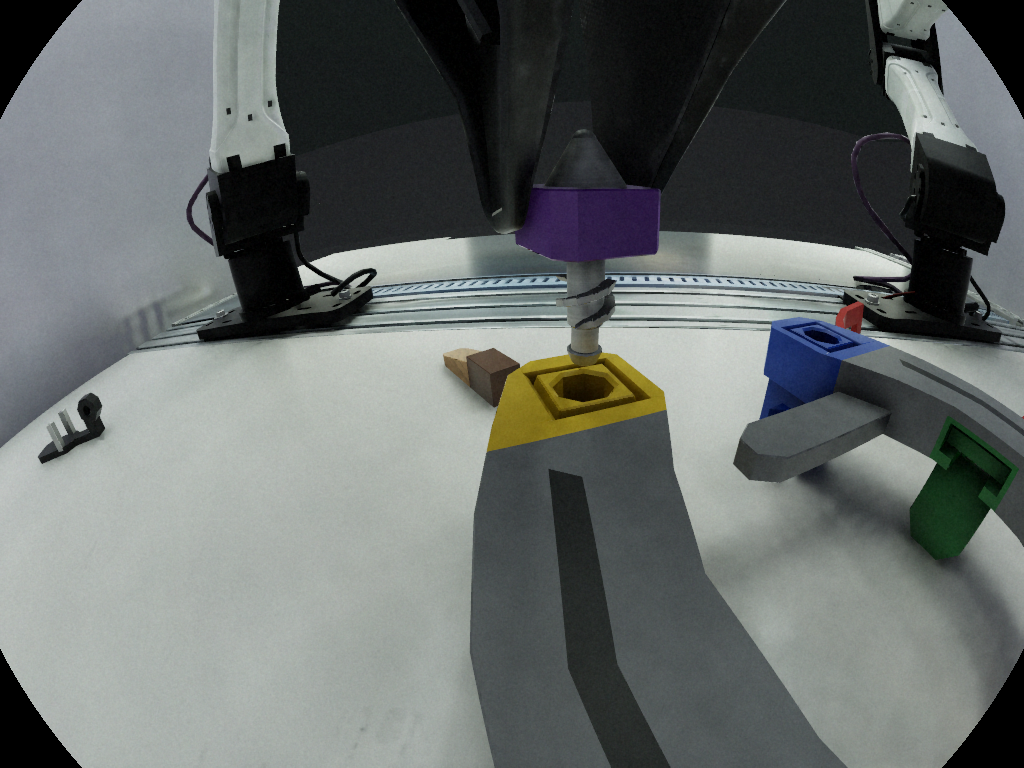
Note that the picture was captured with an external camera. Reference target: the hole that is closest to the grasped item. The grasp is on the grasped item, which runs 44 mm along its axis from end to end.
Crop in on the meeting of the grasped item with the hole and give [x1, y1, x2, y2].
[450, 160, 730, 440]
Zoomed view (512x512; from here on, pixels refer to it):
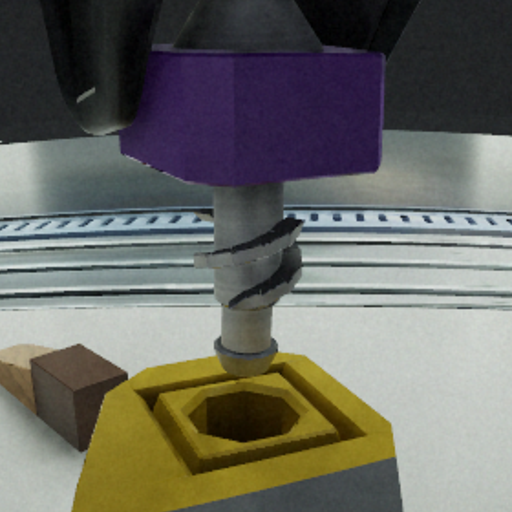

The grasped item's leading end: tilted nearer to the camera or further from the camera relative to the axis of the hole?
Further

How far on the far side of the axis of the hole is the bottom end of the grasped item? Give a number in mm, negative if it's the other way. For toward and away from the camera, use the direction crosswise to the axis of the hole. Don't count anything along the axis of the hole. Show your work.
Leading end at [245, 367], hole at [244, 409]
Gap along the axis ≈ 5.1 mm
Pushed straight in, it lands at [245, 408]
Its miss has a component of 1.5 px further from the camera
Scale that way ≈ 4.17 px/mm
Offset = 1.5 / 4.17 = 0.4 mm
So: 0.4

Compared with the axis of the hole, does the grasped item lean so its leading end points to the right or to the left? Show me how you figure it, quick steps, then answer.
Leading end at [245, 367]
30 mm back along its center line: [248, 89]
If it were straight, that would be at [236, 88]
The difference has a component of 11.2 px to the right
At about 10.4 px/mm, that's 11.2 / 10.4 = 1.1 mm
Its top leans asin(1.1 / 30) = 2° that way, so its leading end points to the left
So: Left
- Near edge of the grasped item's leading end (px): [245, 381]
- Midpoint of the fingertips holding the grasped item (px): [249, 104]
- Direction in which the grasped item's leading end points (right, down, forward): [0.06, 0.85, 0.52]
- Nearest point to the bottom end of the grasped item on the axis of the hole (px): [244, 368]
